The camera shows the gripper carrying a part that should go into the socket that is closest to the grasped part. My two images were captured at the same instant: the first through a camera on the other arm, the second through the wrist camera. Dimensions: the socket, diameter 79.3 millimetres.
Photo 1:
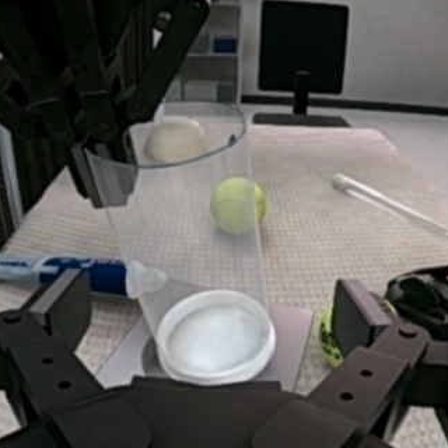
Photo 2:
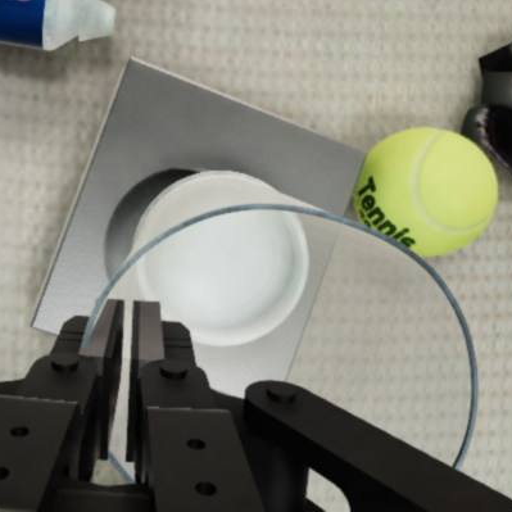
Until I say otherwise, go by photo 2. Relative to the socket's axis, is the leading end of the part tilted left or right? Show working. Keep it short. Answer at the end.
Leading end at [218, 257]
50 mm back along its center line: [231, 283]
If it were straight, that would be at [255, 270]
The difference has a component of 23.1 px left
At about 2.66 px/mm, that's 23.1 / 2.66 = 8.7 mm
Its back end leans asin(8.7 / 50) = 10° that way, so its leading end points right
Final answer: right
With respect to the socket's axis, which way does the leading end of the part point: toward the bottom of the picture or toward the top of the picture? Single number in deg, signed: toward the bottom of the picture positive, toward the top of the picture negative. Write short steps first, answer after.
Leading end at [218, 257]
50 mm back along its center line: [231, 283]
If it were straight, that would be at [255, 270]
The difference has a component of 13.7 px toward the bottom of the picture
At about 2.74 px/mm, that's 13.7 / 2.74 = 5.0 mm
Its back end leans asin(5.0 / 50) = 6° that way, so its leading end points toward the top of the picture
Final answer: -6
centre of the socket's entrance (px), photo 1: [199, 356]
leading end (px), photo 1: [216, 342]
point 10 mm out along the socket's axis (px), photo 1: [199, 347]
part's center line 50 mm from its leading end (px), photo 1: [203, 290]
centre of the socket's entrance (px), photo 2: [187, 251]
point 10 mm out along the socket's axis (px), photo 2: [192, 252]
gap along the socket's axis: 16.0 mm
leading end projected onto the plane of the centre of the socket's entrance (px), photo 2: [209, 253]
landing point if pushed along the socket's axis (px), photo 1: [215, 358]
